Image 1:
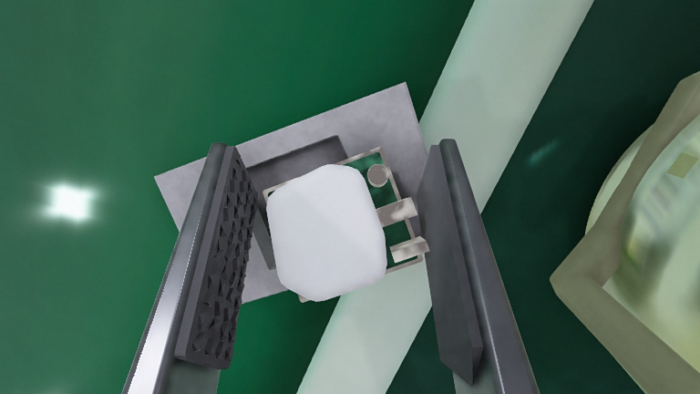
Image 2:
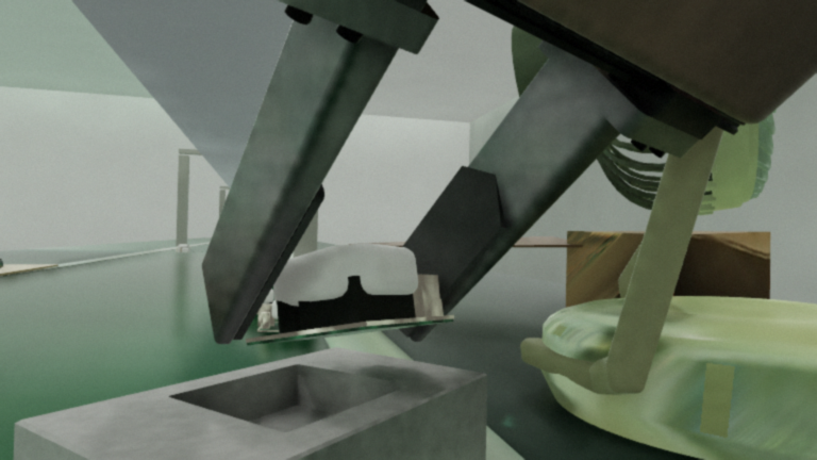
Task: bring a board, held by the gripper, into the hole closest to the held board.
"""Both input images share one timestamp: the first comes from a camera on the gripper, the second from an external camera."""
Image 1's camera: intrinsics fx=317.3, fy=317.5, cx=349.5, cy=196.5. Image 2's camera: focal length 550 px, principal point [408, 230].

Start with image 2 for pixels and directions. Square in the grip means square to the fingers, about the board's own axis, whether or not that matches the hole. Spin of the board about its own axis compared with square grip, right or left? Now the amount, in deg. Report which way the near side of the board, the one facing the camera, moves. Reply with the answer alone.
right, 19°
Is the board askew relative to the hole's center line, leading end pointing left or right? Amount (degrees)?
right, 7°
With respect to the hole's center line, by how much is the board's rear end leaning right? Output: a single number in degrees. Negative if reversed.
-7
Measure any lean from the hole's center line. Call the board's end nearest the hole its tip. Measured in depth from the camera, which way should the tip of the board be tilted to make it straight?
Away from the camera
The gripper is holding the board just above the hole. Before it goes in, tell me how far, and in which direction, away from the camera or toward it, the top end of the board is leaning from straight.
11 degrees, away from the camera
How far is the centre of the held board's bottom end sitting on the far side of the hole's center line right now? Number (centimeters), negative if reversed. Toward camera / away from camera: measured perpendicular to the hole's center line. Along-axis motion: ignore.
+0.53
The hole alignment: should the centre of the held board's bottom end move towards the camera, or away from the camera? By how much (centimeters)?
towards, 0.53 cm
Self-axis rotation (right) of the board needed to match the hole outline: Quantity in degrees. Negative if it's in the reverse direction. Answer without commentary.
-1
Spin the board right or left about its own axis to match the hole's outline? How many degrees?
left, 1°
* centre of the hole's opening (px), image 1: [303, 205]
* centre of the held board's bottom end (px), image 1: [343, 223]
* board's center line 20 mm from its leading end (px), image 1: [335, 228]
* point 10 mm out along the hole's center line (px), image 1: [296, 212]
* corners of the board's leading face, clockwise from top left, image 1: [263, 191], [385, 145], [427, 258], [302, 301]
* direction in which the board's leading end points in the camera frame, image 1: [0.08, 0.02, 1.00]
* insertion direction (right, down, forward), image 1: [0.08, -0.20, 0.98]
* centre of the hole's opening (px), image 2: [295, 390]
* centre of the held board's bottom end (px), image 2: [357, 332]
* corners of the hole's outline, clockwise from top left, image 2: [166, 396], [301, 363], [410, 385], [285, 433]
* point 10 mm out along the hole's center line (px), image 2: [296, 350]
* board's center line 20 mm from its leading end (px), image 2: [349, 257]
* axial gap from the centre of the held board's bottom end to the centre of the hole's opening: 1.34 cm
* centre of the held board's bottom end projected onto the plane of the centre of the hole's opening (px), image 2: [356, 384]
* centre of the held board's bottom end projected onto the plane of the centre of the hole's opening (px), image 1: [347, 213]
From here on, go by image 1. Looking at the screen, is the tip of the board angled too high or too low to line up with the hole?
Too low
